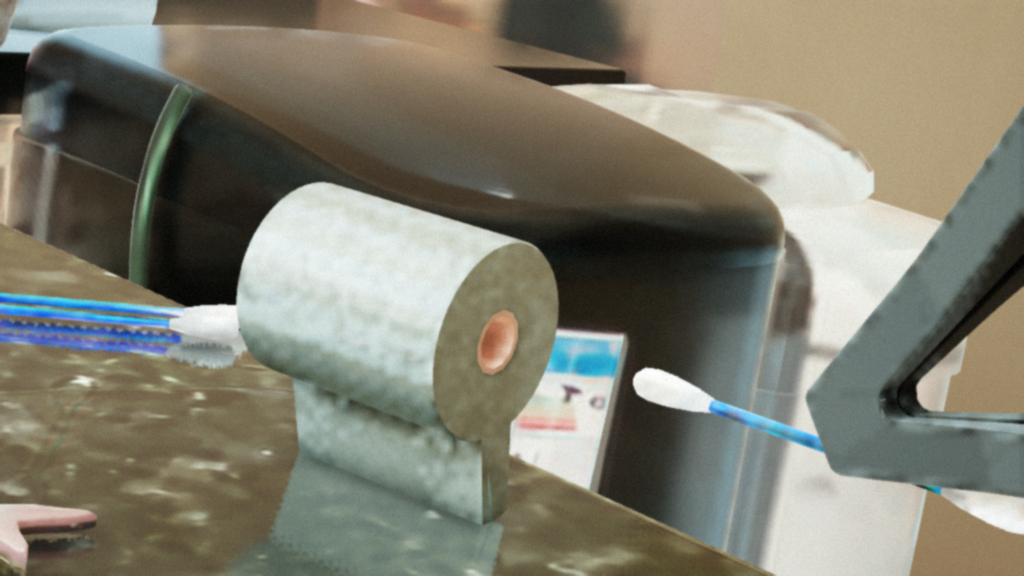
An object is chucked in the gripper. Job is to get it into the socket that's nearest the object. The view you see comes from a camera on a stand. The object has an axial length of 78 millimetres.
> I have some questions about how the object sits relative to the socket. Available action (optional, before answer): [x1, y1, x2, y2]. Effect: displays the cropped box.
[430, 150, 830, 550]
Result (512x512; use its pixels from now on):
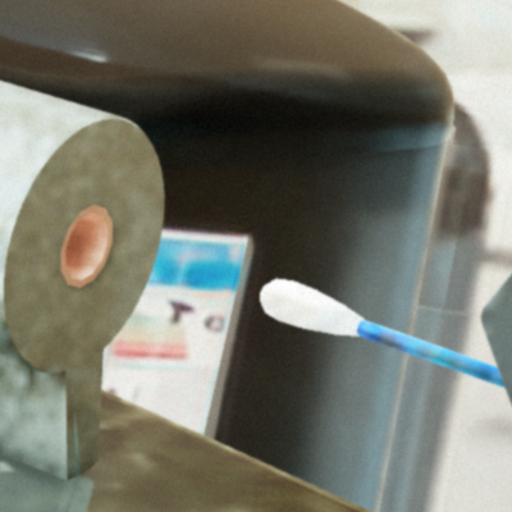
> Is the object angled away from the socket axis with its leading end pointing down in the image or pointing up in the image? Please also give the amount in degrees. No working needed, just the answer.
up, 1 degree
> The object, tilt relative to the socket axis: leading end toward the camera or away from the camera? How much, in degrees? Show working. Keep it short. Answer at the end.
If it were straight, the object would be seen about 61° from end-on
It's seen about 57° from end-on
Its rear end leans 61 - 57 = 4° toward the camera, so its leading end points away from the camera
Final answer: away, 4 degrees
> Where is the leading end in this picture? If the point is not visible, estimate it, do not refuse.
(264, 293)
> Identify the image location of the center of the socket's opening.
(86, 246)
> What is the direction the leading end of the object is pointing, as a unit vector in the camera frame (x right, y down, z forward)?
[-0.75, -0.25, 0.61]
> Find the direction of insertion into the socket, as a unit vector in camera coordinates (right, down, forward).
[-0.79, -0.25, 0.55]
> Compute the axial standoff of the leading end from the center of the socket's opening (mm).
29.7 mm
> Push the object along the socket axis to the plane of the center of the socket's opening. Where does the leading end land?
(92, 235)
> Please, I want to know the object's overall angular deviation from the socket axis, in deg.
4 degrees
